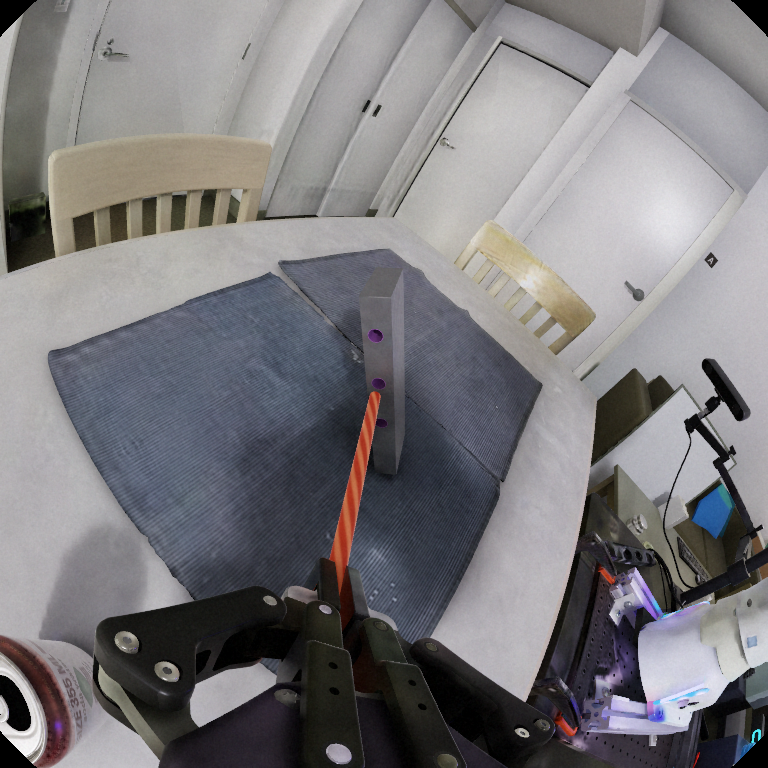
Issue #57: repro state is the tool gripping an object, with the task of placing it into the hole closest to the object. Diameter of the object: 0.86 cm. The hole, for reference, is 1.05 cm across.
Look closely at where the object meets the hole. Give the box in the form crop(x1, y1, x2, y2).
crop(330, 330, 430, 430)
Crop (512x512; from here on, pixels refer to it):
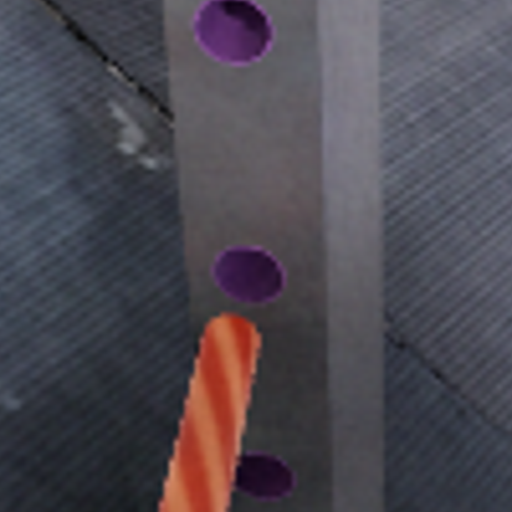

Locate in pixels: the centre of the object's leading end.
(231, 338)

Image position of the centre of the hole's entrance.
(248, 275)

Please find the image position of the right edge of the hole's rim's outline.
(281, 285)

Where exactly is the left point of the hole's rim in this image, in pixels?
(215, 264)

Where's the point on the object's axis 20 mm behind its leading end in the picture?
(216, 407)

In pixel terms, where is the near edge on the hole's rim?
(256, 249)

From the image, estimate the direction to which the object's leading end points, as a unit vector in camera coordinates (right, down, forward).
[0.09, -0.46, 0.88]

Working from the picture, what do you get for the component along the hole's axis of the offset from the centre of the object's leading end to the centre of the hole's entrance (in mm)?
7.4

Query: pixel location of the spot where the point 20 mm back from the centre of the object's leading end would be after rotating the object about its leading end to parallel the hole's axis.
(202, 428)

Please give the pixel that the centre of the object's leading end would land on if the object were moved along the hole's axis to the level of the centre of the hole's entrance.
(241, 307)

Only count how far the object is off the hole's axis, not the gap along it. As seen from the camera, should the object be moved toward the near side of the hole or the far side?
near

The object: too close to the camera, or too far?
Too far

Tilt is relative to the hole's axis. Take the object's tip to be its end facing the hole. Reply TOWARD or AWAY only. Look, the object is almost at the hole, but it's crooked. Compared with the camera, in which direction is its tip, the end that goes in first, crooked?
AWAY

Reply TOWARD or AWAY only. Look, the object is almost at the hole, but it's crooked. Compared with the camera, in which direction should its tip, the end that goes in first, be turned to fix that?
TOWARD

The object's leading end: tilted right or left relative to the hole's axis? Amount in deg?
3° left

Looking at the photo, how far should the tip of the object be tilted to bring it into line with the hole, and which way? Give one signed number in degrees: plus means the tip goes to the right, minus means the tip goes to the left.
3°
